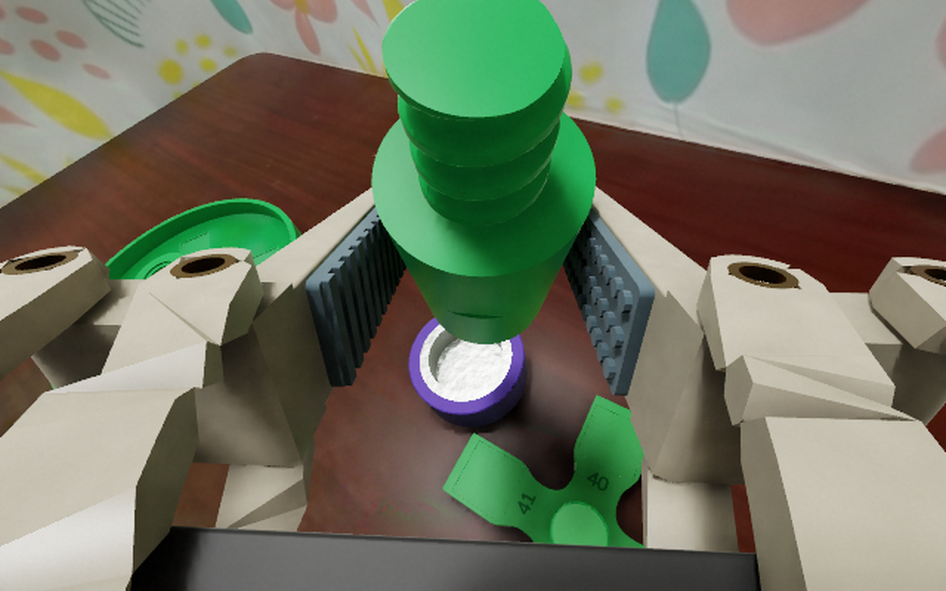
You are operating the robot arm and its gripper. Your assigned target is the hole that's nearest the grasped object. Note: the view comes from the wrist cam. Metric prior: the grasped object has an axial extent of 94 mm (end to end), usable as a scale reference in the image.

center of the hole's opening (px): (464, 354)
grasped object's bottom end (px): (484, 286)
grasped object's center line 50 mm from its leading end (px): (483, 217)
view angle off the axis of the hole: 27.4°
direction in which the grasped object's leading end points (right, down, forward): [0.04, 0.30, 0.95]
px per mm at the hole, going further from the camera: 1.6
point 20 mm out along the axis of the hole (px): (457, 339)
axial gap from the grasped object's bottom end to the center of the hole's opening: 8.6 cm
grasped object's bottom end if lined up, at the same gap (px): (420, 263)
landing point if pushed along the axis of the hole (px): (509, 375)
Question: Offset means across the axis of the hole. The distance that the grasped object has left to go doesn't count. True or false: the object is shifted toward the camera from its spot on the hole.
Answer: True
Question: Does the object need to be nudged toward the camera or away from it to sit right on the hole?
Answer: Away from it
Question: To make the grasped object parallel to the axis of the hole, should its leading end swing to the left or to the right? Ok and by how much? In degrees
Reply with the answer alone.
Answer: right, 2.5°
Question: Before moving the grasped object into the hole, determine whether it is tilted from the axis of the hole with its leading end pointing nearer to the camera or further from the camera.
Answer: further
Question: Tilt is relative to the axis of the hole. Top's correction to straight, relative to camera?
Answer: 18.2° away from the camera.
